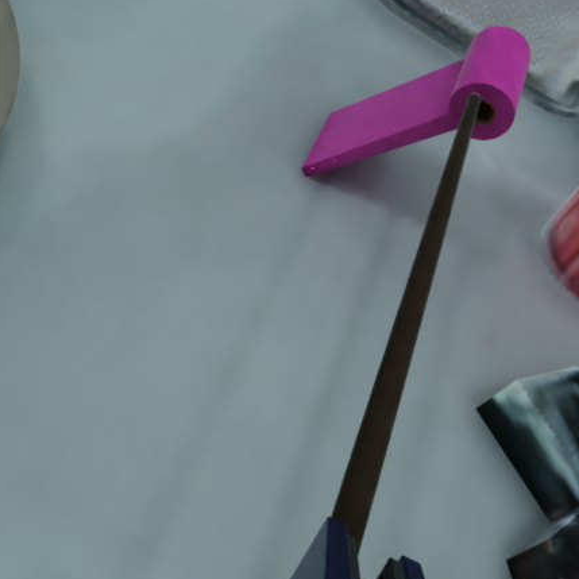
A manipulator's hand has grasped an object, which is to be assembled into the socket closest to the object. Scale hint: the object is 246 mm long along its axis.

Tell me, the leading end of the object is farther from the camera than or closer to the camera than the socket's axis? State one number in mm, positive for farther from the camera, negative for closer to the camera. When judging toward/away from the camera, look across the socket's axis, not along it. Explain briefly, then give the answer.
Leading end at (474, 96), socket at (480, 112)
Gap along the axis ≈ 2.5 mm
Pushed straight in, it lands at (476, 92)
Its miss has a component of 17.1 px closer to the camera
Scale that way ≈ 2.73 px/mm
Offset = 17.1 / 2.73 = 6.3 mm
Answer: -6.3
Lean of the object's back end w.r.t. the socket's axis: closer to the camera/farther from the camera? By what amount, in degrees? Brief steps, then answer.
If it were straight, the object would be seen about 32° from end-on
It's seen about 31° from end-on
Its back end leans 32 - 31 = 1° closer to the camera, so its leading end points farther from the camera
Answer: Closer, 1°
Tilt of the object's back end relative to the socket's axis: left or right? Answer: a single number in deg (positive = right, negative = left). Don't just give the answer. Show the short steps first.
Leading end at (474, 96)
50 mm back along its center line: (447, 188)
If it were straight, that would be at (443, 189)
The difference has a component of 3.7 px right
At about 3.62 px/mm, that's 3.7 / 3.62 = 1.0 mm
Its back end leans asin(1.0 / 50) = 1° that way, so its leading end points left
Answer: 1
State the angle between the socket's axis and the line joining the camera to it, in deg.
33°
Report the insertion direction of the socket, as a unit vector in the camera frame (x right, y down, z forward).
[0.29, -0.64, 0.71]
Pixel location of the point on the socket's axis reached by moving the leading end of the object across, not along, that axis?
(479, 116)
